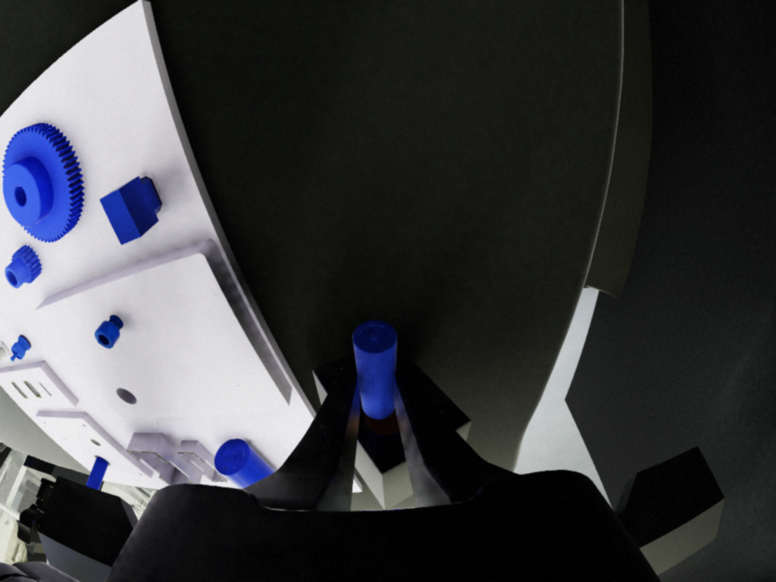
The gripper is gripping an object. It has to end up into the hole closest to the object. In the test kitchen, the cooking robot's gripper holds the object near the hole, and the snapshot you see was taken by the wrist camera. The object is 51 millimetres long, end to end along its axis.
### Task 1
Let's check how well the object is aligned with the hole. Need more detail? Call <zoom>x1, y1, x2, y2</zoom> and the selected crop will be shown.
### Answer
<zoom>310, 280, 510, 480</zoom>
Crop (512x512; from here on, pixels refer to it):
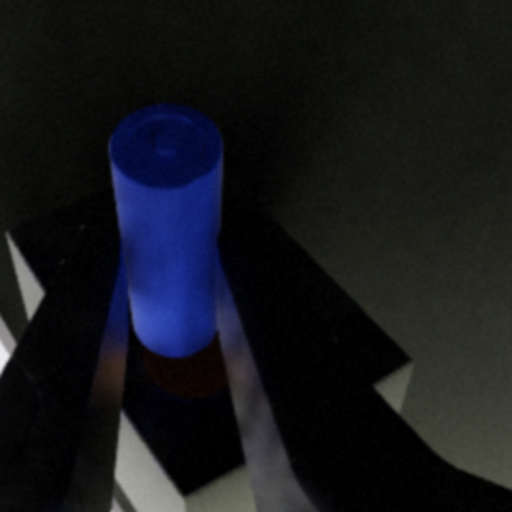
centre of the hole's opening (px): (193, 357)
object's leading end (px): (175, 324)
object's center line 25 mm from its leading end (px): (172, 248)
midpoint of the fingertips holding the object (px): (158, 222)
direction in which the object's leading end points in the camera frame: [0.00, 0.72, 0.69]
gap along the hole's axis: 0.20 cm
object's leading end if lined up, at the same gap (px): (192, 350)
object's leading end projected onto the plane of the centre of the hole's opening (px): (175, 330)

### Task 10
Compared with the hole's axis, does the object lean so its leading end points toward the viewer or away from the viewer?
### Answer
away

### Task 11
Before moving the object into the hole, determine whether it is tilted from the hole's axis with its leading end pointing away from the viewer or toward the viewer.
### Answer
away

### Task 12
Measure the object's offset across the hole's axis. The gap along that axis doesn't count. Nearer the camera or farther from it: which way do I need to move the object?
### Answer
Nearer the camera.
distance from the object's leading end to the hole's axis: 0.64 cm
